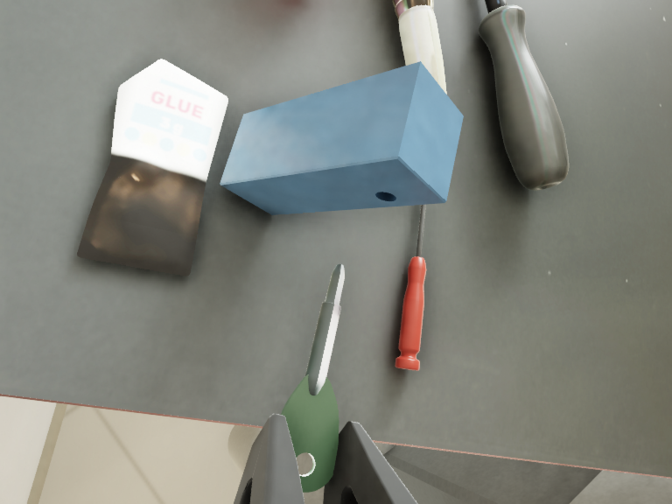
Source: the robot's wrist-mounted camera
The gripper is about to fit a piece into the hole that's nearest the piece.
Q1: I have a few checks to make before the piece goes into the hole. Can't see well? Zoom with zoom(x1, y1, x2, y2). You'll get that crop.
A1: zoom(230, 150, 460, 380)
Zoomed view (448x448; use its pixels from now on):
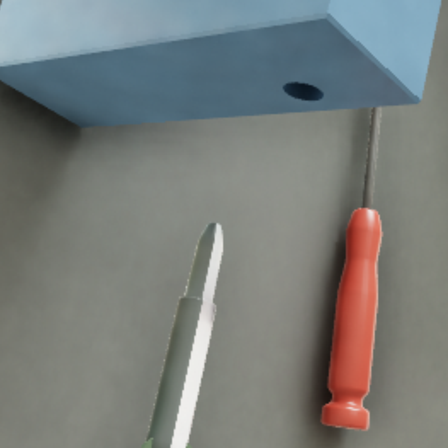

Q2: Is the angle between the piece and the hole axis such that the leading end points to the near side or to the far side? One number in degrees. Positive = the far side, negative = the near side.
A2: 5

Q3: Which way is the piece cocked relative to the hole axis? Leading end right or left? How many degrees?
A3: left, 2 deg

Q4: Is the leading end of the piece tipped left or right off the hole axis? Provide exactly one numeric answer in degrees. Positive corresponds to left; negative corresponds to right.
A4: 2

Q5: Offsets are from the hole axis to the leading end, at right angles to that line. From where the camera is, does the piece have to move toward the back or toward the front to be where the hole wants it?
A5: front

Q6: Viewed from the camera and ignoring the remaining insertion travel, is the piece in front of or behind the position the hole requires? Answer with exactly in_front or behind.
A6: behind
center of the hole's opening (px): (303, 91)
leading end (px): (214, 223)
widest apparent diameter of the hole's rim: 41 px
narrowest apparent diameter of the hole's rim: 16 px
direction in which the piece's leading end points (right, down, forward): [0.21, -0.91, 0.36]
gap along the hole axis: 24 mm
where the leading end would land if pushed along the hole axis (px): (250, 83)
